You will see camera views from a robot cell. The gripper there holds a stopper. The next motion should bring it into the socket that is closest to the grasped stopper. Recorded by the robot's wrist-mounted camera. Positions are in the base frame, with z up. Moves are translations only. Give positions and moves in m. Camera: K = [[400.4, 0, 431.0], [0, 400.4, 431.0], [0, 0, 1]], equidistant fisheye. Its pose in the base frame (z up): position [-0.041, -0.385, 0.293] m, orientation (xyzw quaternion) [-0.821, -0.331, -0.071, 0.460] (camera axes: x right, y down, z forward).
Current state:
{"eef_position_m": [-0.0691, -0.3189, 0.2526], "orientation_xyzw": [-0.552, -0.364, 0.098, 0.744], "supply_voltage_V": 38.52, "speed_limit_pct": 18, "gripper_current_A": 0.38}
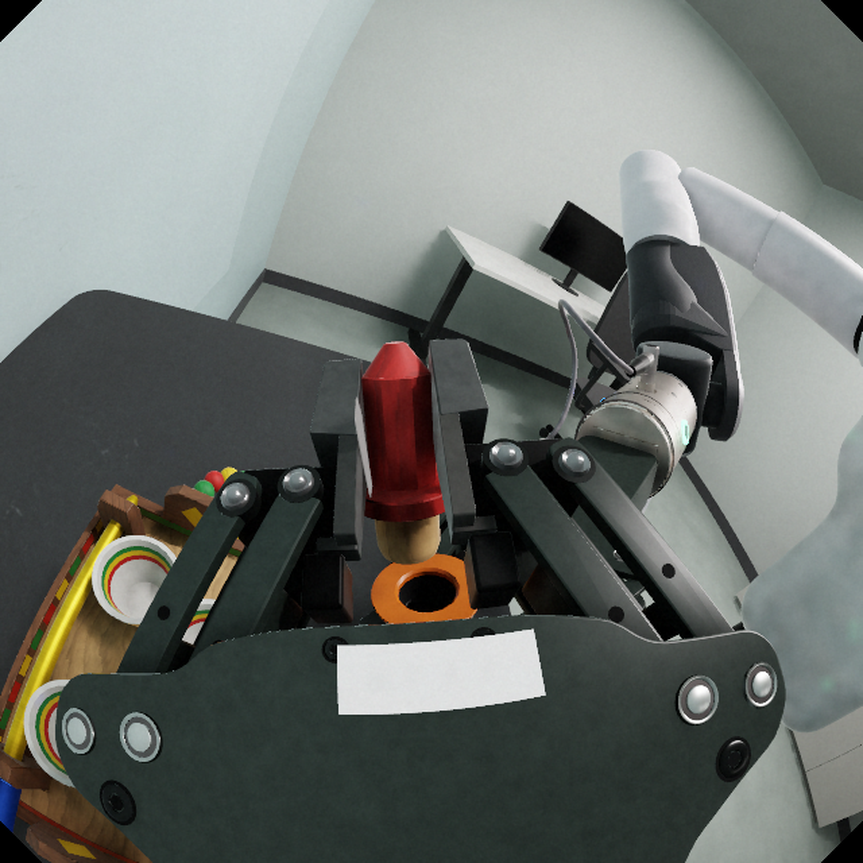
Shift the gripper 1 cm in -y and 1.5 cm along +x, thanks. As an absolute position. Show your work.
Now at [-0.0691, -0.3189, 0.2526]
Move by [0.0150, -0.0100, 0.0000]
x: -0.0691 + 0.0150 = -0.0541
y: -0.3189 - 0.0100 = -0.3289
z: 0.2526 + 0.0000 = 0.2526
Answer: [-0.0541, -0.3289, 0.2526]

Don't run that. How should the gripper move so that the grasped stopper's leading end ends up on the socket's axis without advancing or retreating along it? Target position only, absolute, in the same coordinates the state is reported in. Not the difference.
[-0.0669, -0.3172, 0.2540]
